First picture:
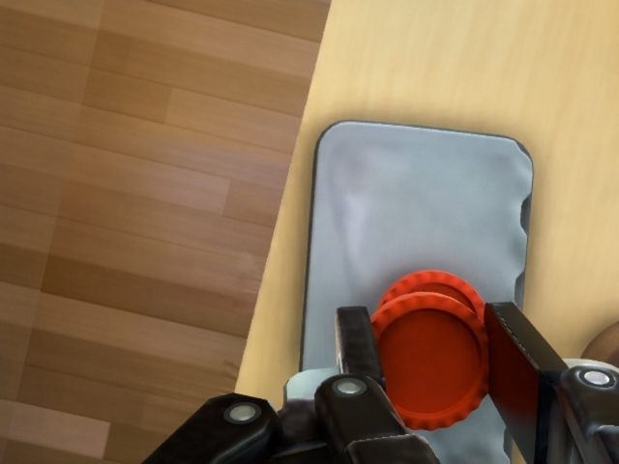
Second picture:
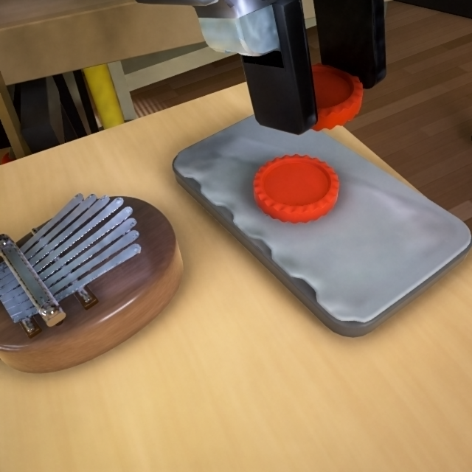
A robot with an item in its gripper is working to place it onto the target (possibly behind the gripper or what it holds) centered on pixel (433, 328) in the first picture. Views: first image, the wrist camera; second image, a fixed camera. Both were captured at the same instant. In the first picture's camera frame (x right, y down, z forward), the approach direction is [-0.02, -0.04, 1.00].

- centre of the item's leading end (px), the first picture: [422, 357]
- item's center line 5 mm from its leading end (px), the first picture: [426, 362]
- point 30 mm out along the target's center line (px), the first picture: [458, 351]
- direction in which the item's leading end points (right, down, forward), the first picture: [-0.02, -0.06, 1.00]
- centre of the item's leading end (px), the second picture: [311, 103]
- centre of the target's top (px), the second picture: [295, 180]
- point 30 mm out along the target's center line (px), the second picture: [299, 112]
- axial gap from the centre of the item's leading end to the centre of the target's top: 28.4 mm
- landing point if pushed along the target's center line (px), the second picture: [307, 168]
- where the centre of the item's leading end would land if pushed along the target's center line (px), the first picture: [404, 335]
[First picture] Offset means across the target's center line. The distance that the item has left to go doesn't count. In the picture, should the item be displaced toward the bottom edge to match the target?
No
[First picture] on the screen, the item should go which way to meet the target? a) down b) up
b
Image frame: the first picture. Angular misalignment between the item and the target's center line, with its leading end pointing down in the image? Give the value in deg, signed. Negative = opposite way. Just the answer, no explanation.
-1
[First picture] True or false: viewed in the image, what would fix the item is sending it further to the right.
True
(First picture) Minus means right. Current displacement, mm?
8.2 mm
